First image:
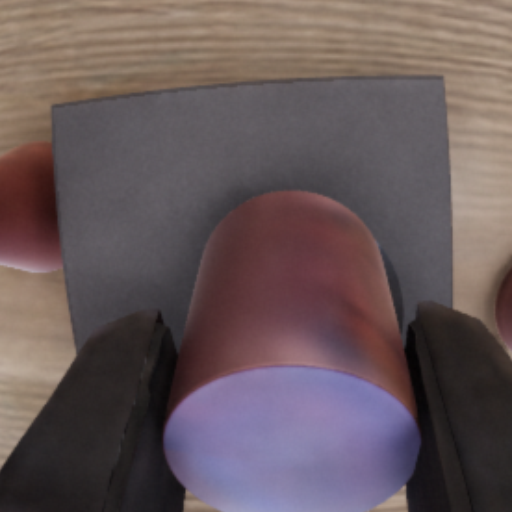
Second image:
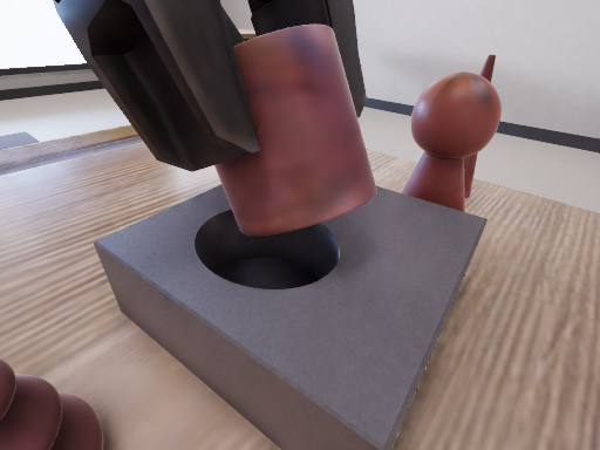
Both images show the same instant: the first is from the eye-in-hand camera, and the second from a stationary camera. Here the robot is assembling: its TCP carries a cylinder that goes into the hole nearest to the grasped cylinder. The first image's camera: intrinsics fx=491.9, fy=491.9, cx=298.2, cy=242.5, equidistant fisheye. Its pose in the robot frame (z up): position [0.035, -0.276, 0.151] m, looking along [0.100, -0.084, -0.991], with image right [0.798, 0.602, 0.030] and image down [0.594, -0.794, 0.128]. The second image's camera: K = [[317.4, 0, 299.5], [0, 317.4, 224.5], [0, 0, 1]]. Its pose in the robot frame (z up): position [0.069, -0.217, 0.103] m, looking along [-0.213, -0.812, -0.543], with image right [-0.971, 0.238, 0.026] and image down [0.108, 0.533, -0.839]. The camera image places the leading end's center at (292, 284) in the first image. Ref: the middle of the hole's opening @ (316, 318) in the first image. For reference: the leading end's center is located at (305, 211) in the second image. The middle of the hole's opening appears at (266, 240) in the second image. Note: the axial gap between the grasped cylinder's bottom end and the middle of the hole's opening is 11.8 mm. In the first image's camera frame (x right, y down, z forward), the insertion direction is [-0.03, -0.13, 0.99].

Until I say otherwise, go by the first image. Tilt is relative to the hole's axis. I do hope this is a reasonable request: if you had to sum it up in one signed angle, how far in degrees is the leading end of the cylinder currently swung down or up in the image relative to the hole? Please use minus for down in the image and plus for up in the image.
+26°

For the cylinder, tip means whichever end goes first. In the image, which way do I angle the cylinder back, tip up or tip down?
Tip down

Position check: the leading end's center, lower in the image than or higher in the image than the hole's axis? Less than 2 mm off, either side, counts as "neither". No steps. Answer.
Higher

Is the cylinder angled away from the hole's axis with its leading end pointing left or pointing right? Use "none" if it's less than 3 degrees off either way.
none

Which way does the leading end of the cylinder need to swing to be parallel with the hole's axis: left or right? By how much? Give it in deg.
1 degree left
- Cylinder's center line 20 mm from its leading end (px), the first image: (291, 359)
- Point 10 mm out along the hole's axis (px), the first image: (319, 332)
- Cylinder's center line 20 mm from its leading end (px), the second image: (283, 141)
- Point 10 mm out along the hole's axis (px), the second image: (265, 212)
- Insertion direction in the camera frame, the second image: [-0.03, 0.84, 0.54]
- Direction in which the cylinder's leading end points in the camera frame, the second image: [0.30, 0.92, 0.25]
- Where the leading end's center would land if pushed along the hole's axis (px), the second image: (304, 245)
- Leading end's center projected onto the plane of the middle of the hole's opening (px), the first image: (291, 272)

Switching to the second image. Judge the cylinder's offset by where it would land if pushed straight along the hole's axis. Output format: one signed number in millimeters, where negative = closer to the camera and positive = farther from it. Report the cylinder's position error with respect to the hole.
-3
